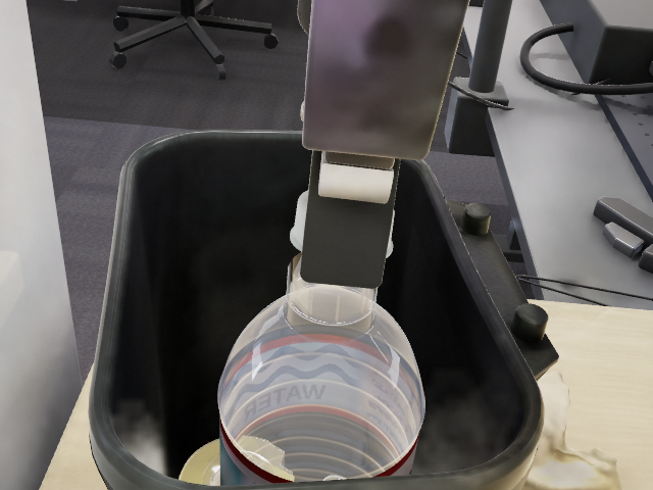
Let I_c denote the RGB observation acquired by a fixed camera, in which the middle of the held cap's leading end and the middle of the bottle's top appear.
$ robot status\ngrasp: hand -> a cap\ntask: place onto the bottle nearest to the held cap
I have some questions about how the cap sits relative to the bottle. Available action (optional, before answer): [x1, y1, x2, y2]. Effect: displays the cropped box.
[240, 140, 420, 320]
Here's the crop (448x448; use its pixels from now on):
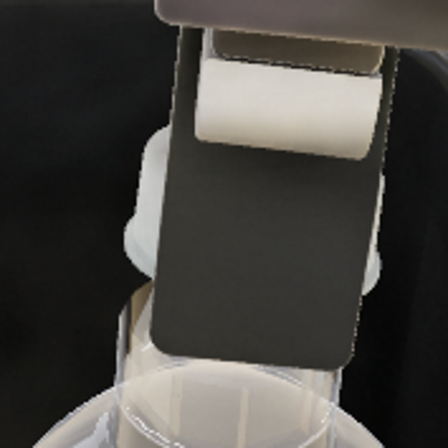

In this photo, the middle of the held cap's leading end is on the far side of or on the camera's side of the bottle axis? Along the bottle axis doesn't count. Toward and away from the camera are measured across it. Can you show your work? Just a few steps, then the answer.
Leading end at (251, 256), bottle at (232, 328)
Gap along the axis ≈ 3.5 mm
Pushed straight on, it lands at (249, 281)
Its miss has a component of 48.4 px away from the camera
Scale that way ≈ 5.28 px/mm
Offset = 48.4 / 5.28 = 9.2 mm
Answer: far side

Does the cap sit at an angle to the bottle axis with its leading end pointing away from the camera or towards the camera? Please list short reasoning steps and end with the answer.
If it were straight, the cap would be seen about 55° from end-on
It's seen about 67° from end-on
Its top leans 67 - 55 = 12° away from the camera, so its leading end points towards the camera
Answer: towards
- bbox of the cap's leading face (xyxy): [124, 205, 378, 312]
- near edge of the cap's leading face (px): (247, 310)
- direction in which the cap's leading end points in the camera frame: [-0.12, 0.91, 0.40]
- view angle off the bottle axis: 53°
